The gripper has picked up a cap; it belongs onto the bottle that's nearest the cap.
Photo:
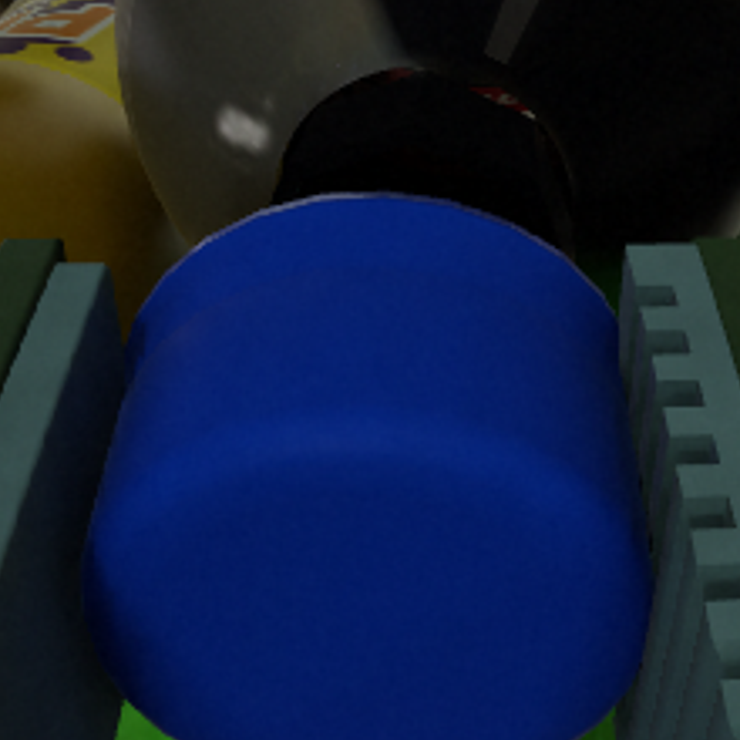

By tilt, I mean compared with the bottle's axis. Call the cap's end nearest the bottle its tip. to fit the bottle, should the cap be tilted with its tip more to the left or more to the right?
right

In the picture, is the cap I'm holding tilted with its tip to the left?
Yes

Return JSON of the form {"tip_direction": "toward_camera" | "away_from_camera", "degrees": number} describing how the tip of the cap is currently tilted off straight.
{"tip_direction": "toward_camera", "degrees": 9.0}
